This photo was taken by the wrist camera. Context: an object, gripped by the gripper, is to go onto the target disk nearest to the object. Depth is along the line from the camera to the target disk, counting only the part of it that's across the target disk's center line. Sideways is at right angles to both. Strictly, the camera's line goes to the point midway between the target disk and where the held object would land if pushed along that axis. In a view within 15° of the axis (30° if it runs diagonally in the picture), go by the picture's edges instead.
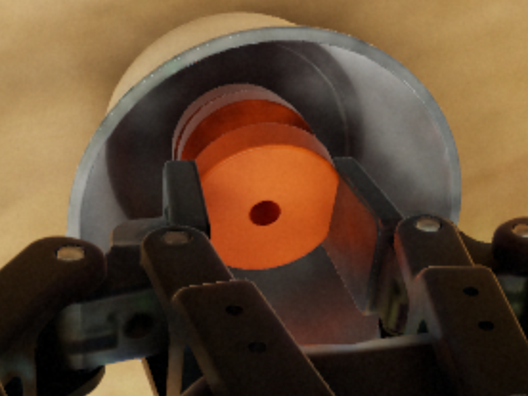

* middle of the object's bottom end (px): [259, 186]
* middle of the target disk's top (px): [251, 169]
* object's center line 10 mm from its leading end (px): [266, 212]
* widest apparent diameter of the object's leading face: 153 px
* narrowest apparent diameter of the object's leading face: 120 px
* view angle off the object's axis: 38°
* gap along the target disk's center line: 12.4 mm
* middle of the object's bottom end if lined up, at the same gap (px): [259, 187]
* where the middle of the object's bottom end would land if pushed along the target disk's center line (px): [250, 168]

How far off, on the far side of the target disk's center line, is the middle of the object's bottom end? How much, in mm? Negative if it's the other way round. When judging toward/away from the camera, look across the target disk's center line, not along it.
-0.2

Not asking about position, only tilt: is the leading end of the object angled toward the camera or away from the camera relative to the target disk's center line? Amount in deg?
toward, 12°

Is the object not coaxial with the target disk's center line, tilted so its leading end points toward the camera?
yes

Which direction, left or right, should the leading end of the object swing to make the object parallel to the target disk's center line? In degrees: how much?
left, 6°

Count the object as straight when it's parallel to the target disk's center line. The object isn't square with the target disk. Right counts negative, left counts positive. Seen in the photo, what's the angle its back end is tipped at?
6°
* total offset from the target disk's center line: 0.2 mm
